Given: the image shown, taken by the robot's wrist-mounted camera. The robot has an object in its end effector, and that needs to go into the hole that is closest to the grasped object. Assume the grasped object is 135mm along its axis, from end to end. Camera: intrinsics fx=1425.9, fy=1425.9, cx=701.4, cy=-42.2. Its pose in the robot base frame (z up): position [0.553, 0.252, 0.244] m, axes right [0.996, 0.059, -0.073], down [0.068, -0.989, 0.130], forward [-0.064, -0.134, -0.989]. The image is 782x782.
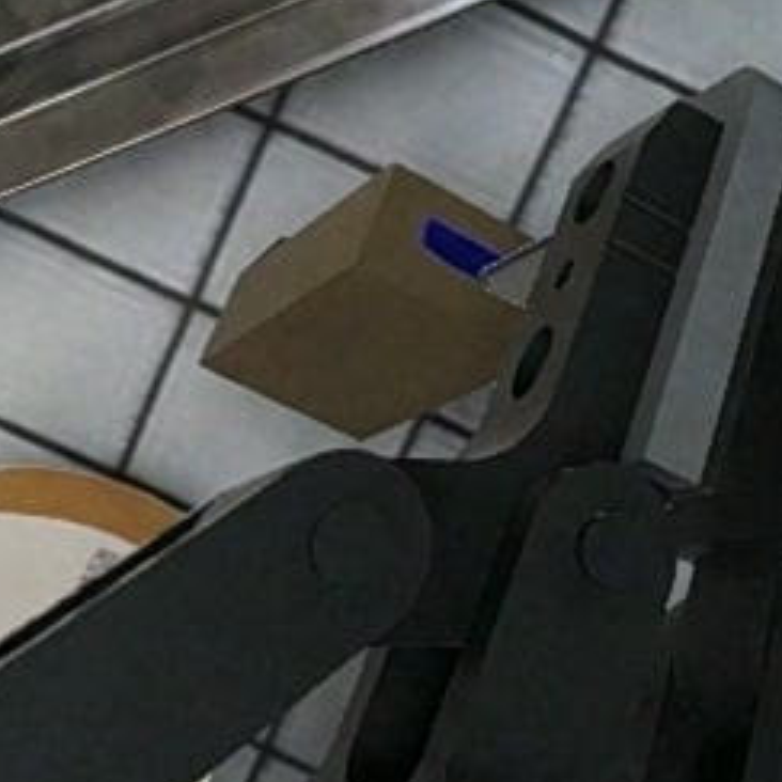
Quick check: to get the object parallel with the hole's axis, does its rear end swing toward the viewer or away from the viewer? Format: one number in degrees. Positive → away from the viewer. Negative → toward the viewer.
9

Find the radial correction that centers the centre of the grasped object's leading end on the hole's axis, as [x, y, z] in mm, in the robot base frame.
[-2.5, 6.4, -3.5]

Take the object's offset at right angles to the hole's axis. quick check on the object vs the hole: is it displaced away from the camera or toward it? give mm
toward the camera, 3 mm

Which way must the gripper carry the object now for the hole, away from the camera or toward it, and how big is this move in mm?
Away from the camera, 3 mm.

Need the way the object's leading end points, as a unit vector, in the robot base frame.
[-0.51, -0.51, -0.69]

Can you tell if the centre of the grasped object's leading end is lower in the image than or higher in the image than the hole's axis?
lower

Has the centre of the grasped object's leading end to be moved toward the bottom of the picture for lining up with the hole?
no
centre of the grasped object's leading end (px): (502, 295)
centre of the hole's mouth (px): (465, 255)
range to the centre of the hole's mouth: 20.7 cm
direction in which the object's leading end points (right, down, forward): [-0.49, 0.38, 0.78]
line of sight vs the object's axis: 25 deg
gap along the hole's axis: 7 mm
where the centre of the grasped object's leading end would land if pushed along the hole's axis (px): (476, 309)
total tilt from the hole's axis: 9 deg
